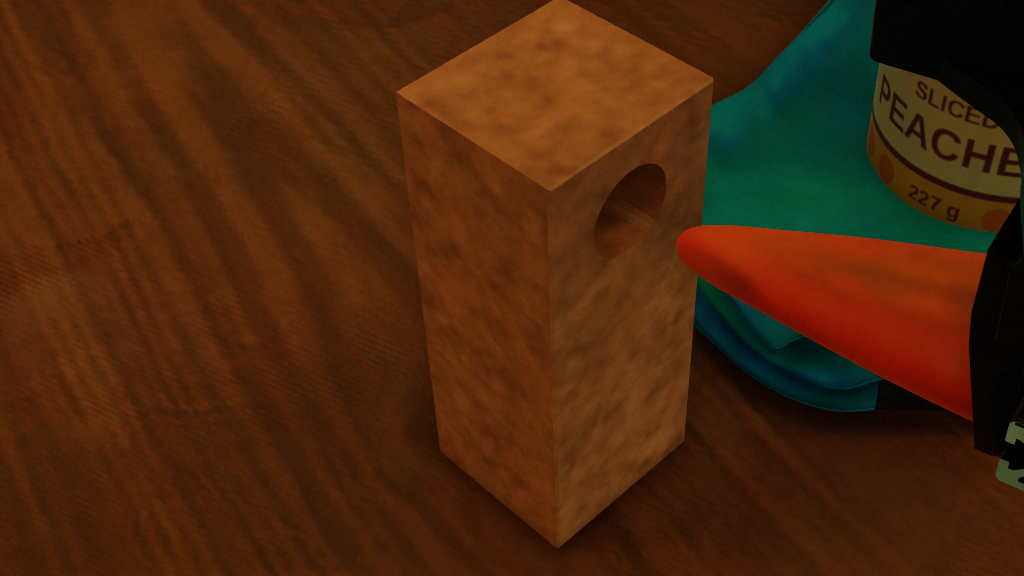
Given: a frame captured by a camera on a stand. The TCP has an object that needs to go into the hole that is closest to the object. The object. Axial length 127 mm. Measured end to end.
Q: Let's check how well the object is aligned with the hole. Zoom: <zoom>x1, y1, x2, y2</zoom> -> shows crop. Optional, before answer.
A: <zoom>494, 40, 1024, 570</zoom>
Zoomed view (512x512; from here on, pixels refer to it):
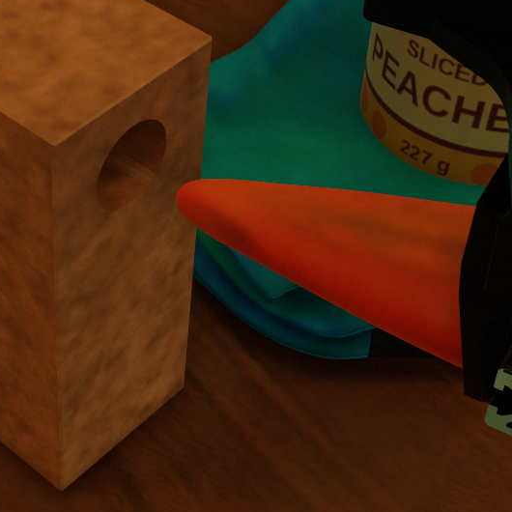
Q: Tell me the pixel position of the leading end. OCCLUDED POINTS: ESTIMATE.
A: x=178, y=194
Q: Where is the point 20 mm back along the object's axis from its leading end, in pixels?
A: x=278, y=226
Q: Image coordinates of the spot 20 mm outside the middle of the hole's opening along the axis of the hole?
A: x=216, y=219
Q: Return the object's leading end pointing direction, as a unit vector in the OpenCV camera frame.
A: [-0.79, -0.29, 0.54]
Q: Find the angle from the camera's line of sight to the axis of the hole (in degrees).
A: 61
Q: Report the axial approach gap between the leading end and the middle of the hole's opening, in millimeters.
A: 10
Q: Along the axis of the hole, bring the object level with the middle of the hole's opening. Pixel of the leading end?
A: x=137, y=169
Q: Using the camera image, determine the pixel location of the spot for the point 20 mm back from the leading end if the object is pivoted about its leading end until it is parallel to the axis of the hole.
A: x=266, y=249
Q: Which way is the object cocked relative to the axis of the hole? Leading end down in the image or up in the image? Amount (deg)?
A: 13 degrees down
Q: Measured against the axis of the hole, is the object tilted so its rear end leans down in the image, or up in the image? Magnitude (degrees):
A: 13 degrees up
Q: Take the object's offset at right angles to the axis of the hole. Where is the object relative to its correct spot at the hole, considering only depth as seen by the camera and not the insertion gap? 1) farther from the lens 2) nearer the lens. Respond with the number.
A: 1
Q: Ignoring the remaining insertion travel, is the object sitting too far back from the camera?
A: Yes.
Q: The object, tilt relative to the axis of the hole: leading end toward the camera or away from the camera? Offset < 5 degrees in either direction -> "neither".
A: neither
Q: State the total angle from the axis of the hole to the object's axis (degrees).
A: 13
